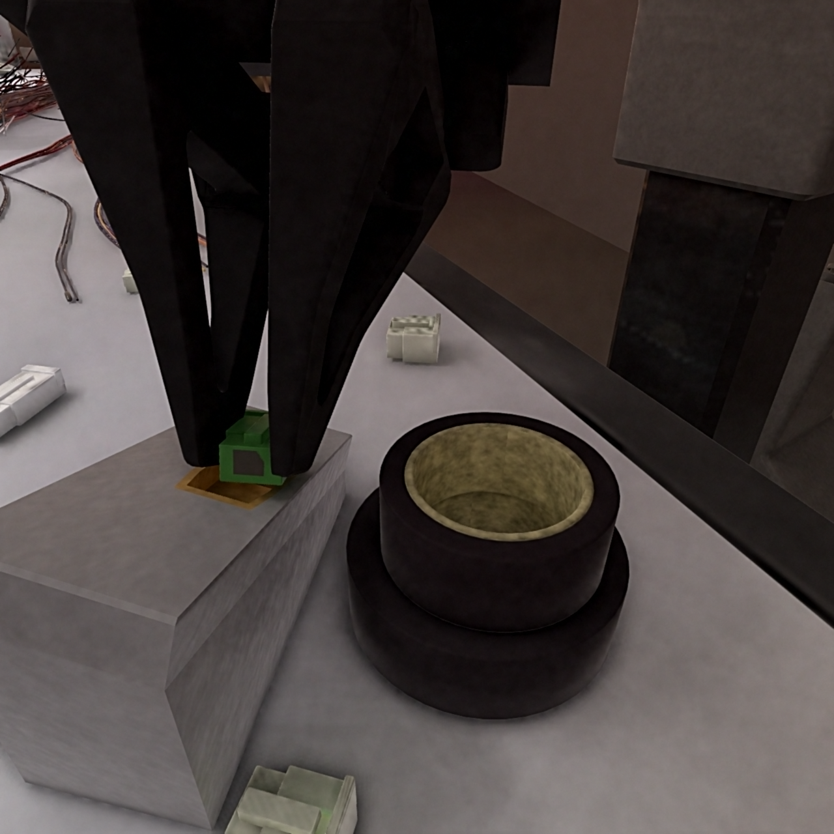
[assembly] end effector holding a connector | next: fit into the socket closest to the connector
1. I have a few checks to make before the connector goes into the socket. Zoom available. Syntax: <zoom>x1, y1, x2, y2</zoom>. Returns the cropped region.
<zoom>150, 300, 410, 560</zoom>
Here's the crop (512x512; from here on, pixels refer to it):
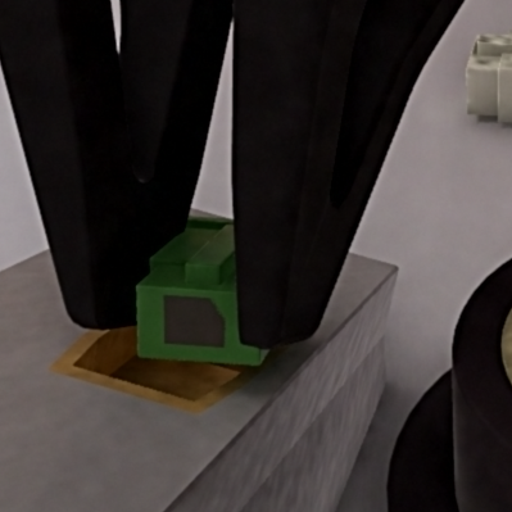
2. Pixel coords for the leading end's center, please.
[227, 330]
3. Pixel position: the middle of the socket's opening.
[180, 347]
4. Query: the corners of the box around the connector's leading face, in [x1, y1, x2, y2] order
[126, 295, 312, 372]
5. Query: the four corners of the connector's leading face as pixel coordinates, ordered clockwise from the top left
[190, 295], [312, 304], [269, 372], [126, 362]
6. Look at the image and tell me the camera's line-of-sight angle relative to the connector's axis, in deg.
69.9°
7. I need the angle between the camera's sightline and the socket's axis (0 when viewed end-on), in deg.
66.5°
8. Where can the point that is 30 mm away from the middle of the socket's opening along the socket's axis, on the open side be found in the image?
[230, 69]
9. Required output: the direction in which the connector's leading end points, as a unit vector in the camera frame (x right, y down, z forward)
[-0.06, 0.96, 0.26]
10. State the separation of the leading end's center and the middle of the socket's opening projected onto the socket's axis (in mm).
2.3 mm
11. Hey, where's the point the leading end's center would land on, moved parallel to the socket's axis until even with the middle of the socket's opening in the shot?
[223, 350]
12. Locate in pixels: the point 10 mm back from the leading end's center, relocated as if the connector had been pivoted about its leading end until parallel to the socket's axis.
[243, 242]
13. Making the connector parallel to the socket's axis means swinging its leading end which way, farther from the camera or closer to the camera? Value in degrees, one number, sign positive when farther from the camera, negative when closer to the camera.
2.3
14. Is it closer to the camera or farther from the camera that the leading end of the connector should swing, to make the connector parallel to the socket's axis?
farther
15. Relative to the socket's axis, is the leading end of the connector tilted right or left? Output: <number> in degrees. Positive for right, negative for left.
9.9
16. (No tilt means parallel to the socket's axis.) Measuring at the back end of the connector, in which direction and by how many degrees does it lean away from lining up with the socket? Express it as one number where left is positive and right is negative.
+9.9°
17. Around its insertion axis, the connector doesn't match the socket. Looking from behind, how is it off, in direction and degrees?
Counter-clockwise by 6.6°
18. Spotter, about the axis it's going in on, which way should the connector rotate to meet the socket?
Clockwise
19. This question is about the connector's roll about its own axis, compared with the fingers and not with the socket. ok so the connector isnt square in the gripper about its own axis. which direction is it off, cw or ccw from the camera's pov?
ccw
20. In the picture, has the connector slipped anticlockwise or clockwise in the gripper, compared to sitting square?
anticlockwise
